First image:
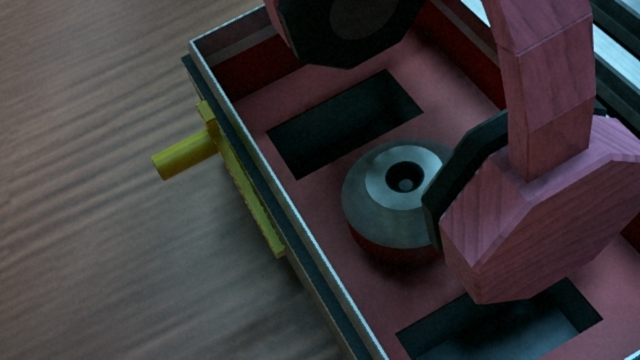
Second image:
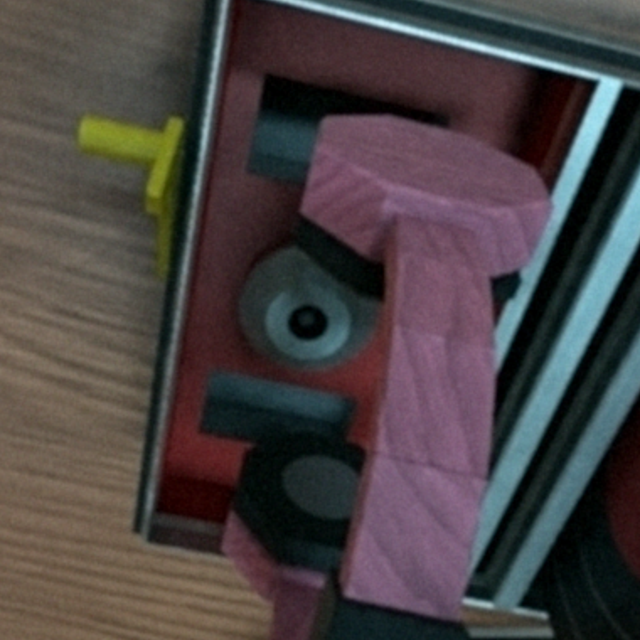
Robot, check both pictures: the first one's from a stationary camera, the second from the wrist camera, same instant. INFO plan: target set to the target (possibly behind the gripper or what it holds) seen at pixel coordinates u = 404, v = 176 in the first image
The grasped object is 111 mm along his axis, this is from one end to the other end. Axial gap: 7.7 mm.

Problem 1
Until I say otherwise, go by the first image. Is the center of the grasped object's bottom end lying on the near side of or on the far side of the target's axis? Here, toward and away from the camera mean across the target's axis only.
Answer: far side
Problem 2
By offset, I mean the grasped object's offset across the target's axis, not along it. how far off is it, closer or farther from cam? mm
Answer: farther, 8.6 mm
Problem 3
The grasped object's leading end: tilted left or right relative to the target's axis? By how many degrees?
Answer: right, 1.4 deg
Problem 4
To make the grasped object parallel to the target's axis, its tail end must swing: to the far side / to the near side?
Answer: far side
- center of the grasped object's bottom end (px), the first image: [435, 129]
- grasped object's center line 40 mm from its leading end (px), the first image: [419, 27]
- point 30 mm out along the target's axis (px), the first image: [391, 105]
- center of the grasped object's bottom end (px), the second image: [360, 336]
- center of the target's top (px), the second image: [307, 323]
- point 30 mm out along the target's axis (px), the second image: [304, 385]
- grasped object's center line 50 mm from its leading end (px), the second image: [355, 466]
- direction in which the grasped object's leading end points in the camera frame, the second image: [0.09, -0.56, 0.82]
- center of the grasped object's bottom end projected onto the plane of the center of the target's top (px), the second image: [359, 322]
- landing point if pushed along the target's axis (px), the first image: [437, 146]
